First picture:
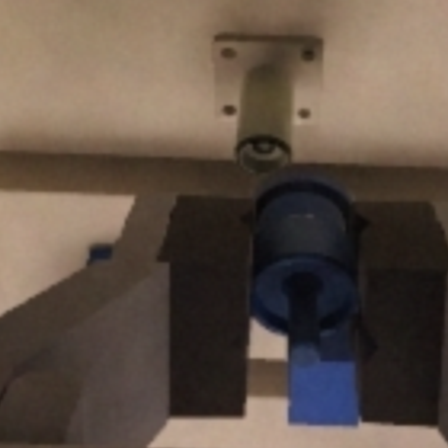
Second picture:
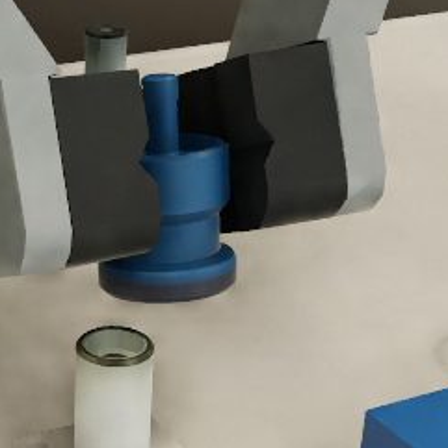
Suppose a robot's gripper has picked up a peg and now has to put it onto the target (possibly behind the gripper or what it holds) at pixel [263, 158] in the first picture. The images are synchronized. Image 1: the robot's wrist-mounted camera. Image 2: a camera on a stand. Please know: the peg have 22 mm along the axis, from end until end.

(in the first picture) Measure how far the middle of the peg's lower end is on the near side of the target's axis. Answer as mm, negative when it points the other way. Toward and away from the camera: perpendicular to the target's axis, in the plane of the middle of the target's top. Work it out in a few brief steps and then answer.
The first picture: leading end at (300, 205), target at (263, 158)
The second picture: leading end at (167, 284), target at (114, 343)
Let g be the gap along the axis, d the offset away from the first picture's camera, and s the offset to the right in the first picture
s ≈ 5.4 mm
In the first picture it looks 5.7 mm out along the axis: 0.76 g + 0.65 d - 0.02 s = 5.7
In the second picture it looks 6.4 mm out along the axis: 0.88 g - 0.42 d + 0.23 s = 6.4
Solving: g = 6.5 mm, d = 1.3 mm
=> -1.3
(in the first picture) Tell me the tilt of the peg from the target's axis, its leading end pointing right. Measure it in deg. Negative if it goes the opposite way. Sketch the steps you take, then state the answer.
Leading end at (300, 205)
20 mm back along its center line: (304, 338)
If it were straight, that would be at (300, 360)
The difference has a component of 2.0 px right
At about 9.21 px/mm, that's 2.0 / 9.21 = 0.2 mm
Its tail end leans asin(0.2 / 20) = 1° that way, so its leading end points left
=> -1
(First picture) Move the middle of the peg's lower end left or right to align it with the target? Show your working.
Leading end at (300, 205), target at (263, 158)
Gap along the axis ≈ 6.5 mm
Pushed straight on, it lands at (300, 166)
Its miss has a component of 37.9 px right
Scale that way ≈ 7.04 px/mm
Offset = 37.9 / 7.04 = 5.4 mm
=> left
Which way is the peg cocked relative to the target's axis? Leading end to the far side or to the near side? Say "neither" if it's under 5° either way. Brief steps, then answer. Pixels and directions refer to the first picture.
If it were straight, the peg would be seen about 53° from end-on
It's seen about 42° from end-on
Its tail end leans 53 - 42 = 11° to the near side, so its leading end points to the far side
=> far side
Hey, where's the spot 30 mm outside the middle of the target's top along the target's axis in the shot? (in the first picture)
(249, 386)
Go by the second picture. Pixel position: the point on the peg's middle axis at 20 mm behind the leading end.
(159, 95)
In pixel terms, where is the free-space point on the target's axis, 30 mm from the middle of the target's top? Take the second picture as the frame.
(123, 72)
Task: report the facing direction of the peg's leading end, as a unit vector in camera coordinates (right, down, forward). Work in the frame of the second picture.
[0.06, 0.96, 0.28]
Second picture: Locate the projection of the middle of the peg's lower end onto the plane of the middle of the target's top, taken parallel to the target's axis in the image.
(165, 338)
